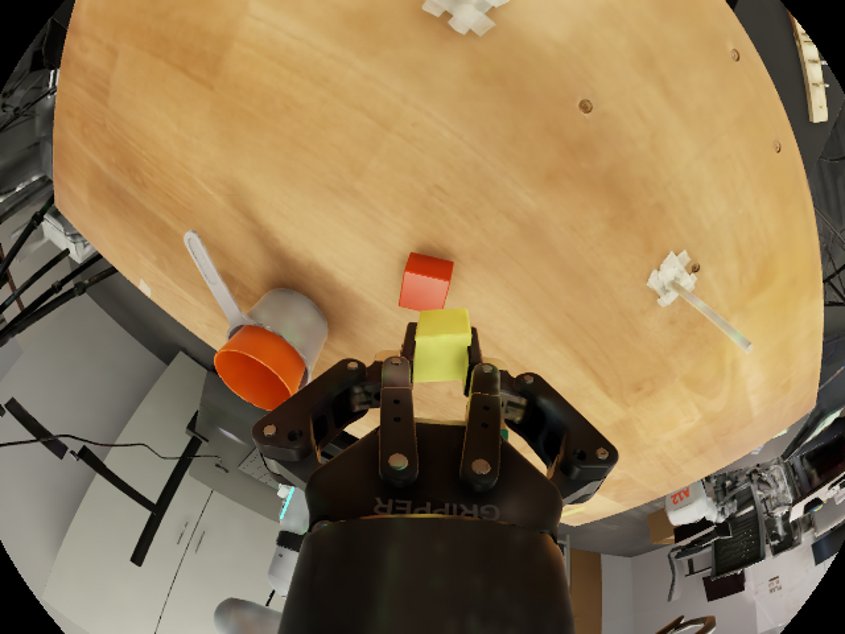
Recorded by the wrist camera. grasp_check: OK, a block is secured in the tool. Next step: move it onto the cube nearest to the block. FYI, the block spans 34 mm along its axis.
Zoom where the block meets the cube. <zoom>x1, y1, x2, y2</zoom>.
<zoom>370, 220, 540, 390</zoom>
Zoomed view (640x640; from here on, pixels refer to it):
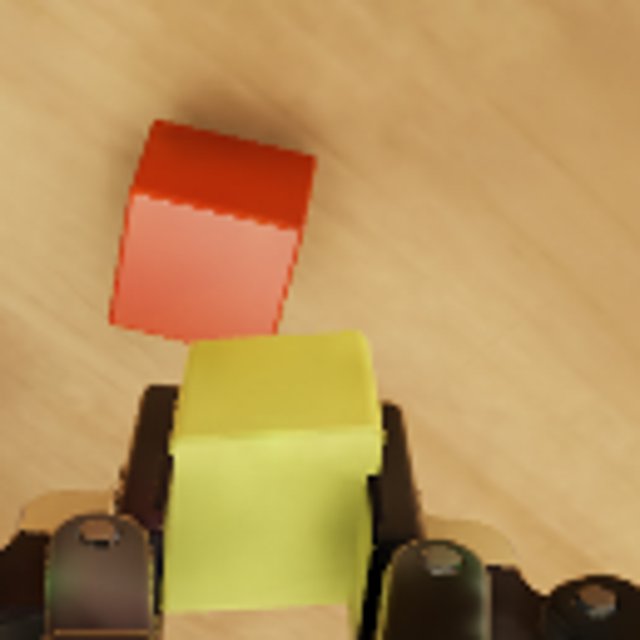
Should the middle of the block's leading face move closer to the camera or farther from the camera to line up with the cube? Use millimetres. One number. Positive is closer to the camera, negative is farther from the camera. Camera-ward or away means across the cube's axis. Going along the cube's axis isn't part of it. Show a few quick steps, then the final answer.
Leading end at [268, 414], cube at [201, 280]
Gap along the axis ≈ 37.9 mm
Pushed straight on, it lands at [292, 279]
Its miss has a component of 21.2 px closer to the camera
Scale that way ≈ 4.39 px/mm
Offset = 21.2 / 4.39 = 4.8 mm
Final answer: -4.8
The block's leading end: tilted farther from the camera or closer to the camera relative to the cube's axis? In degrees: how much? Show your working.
If it were straight, the block would be seen about 42° from end-on
It's seen about 26° from end-on
Its back end leans 42 - 26 = 16° closer to the camera, so its leading end points farther from the camera
Final answer: 16° farther
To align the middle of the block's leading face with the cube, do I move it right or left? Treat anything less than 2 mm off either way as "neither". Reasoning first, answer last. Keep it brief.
Leading end at [268, 414], cube at [201, 280]
Gap along the axis ≈ 37.9 mm
Pushed straight on, it lands at [292, 279]
Its miss has a component of 88.6 px right
Scale that way ≈ 5.37 px/mm
Offset = 88.6 / 5.37 = 16.5 mm
Final answer: left
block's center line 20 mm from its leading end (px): [266, 475]
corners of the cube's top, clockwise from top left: [126, 188], [305, 229], [269, 365], [105, 327]
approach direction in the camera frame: [0.16, -0.62, 0.77]
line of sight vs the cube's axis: 36°
